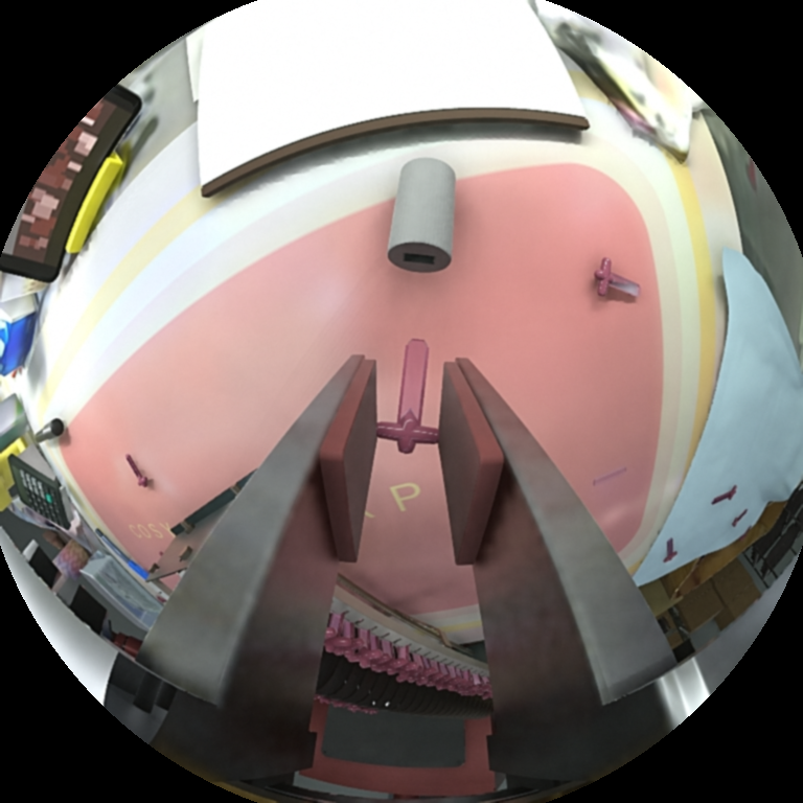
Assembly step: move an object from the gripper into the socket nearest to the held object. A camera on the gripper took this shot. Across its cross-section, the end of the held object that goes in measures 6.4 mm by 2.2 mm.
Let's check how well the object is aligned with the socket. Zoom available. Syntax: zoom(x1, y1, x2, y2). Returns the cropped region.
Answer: zoom(330, 210, 600, 480)
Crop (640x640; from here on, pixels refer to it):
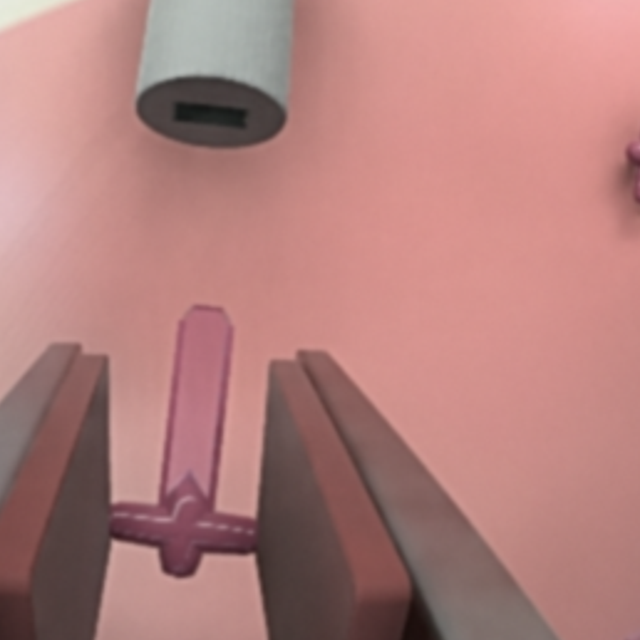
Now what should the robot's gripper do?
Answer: Shift the object 0.002 m left and 0.004 m away from the camera. Then guide it straight in.
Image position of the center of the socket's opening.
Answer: (210, 115)
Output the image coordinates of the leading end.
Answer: (208, 308)
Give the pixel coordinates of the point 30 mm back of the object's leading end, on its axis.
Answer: (178, 567)
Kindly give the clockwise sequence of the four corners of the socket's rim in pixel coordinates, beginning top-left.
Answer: (174, 101), (248, 109), (244, 128), (174, 120)
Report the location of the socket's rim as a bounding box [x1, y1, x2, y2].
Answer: [174, 101, 248, 128]
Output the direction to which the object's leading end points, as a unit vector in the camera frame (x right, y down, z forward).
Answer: [0.11, -0.99, 0.01]
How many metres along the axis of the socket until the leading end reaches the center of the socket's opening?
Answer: 0.028 m
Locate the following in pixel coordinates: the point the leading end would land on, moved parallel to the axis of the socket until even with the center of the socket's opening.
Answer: (229, 100)
